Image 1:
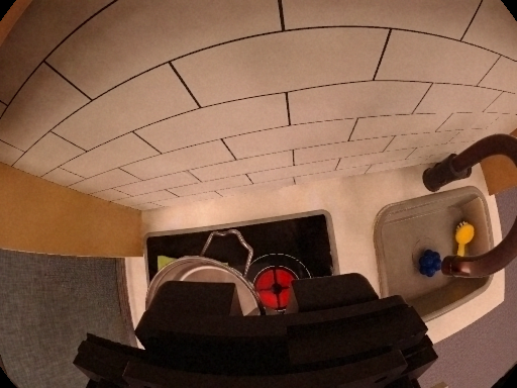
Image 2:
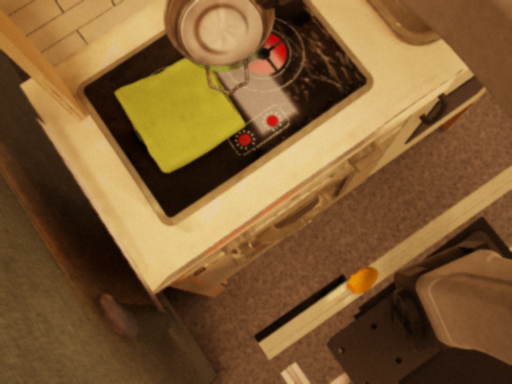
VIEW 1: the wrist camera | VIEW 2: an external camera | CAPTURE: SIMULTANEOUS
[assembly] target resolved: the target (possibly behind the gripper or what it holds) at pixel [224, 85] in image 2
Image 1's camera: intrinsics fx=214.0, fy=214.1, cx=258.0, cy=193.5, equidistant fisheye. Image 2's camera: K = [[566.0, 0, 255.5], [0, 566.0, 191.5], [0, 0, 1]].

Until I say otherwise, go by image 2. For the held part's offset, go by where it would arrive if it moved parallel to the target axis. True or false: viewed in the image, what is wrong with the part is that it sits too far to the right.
True
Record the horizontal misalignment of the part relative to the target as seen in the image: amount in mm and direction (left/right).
9.1 mm right
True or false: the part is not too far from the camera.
False
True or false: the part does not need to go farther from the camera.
True
